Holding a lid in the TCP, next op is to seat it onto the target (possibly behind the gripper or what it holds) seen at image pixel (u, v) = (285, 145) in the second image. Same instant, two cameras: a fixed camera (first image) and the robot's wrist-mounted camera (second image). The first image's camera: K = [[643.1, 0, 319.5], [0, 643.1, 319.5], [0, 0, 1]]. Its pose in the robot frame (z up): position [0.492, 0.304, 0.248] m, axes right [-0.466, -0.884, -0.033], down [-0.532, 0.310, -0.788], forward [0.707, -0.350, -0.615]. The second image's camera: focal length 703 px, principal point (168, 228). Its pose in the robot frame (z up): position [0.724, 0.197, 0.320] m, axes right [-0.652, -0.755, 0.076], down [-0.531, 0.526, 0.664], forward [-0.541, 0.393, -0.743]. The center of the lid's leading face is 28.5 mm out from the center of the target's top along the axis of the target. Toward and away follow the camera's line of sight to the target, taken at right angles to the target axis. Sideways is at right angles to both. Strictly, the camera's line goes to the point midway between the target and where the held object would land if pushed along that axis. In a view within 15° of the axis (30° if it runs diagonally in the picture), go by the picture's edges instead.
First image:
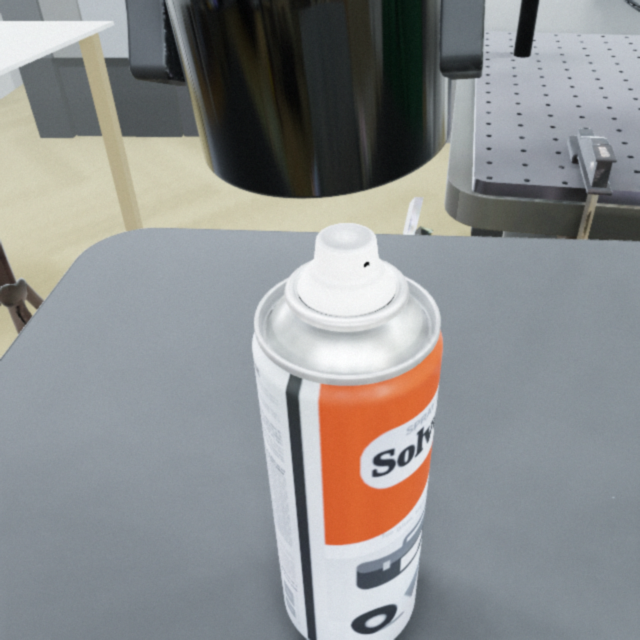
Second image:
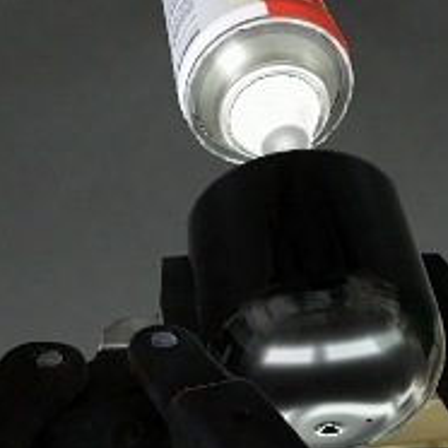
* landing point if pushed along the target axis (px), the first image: (328, 245)
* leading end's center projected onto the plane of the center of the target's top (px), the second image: (271, 160)
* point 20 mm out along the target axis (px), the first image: (345, 160)
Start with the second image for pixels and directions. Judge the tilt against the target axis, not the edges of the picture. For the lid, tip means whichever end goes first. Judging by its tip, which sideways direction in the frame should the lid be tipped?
Left
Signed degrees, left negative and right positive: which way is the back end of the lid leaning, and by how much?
-5°
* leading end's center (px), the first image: (325, 131)
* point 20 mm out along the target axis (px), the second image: (301, 191)
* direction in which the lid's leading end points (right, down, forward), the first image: [0.11, 0.73, 0.67]
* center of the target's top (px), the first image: (346, 236)
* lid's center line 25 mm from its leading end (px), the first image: (311, 9)
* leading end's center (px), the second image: (292, 229)
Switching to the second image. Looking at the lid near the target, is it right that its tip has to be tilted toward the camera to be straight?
No
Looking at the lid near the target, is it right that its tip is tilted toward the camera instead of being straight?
Yes
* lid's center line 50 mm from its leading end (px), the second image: (327, 417)
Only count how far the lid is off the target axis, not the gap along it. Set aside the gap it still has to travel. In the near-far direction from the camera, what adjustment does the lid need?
Move it nearer the camera.
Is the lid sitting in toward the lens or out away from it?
out
